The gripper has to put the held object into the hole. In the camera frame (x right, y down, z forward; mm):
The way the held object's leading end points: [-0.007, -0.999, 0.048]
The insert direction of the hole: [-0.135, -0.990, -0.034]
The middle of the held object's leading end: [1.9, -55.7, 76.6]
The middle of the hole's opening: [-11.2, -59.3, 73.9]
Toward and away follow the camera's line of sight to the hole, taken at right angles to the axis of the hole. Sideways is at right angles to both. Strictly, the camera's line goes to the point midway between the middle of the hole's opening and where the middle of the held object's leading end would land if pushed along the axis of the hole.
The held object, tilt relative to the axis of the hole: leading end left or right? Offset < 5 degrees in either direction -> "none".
Right

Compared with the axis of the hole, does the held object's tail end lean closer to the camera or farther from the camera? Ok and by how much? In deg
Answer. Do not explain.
Closer, 5 degrees

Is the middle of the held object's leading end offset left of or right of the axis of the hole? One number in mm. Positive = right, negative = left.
12.4

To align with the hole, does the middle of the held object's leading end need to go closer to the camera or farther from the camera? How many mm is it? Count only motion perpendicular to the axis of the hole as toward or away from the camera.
Closer, 3.0 mm
